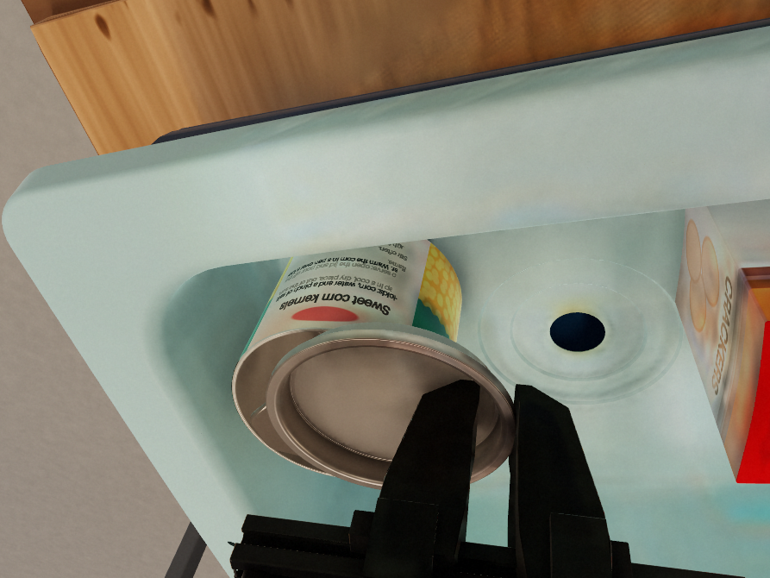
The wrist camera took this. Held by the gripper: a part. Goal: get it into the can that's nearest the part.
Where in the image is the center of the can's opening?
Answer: (336, 411)
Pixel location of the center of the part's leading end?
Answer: (394, 396)
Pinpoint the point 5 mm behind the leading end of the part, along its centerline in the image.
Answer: (391, 412)
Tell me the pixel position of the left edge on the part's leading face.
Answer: (289, 370)
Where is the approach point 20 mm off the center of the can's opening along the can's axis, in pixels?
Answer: (318, 470)
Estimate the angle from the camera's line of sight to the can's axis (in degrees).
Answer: 50 degrees
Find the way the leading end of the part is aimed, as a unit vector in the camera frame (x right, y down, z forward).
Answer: [0.13, -0.65, 0.75]
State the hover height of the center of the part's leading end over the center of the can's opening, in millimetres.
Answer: 4.8 mm
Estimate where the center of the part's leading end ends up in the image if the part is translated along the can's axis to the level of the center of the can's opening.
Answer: (397, 382)
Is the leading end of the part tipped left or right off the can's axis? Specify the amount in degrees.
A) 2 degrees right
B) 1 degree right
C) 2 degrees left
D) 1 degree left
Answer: C
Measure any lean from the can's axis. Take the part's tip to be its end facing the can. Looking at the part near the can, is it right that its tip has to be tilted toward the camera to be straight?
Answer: No
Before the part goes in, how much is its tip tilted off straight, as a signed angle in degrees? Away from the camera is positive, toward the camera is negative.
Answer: -5°
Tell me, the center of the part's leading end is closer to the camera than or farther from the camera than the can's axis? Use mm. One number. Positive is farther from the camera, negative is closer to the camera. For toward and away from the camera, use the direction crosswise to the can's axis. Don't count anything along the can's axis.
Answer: -17.1
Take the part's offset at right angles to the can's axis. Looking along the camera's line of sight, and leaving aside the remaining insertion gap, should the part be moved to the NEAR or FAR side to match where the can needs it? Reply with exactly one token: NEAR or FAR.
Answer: FAR
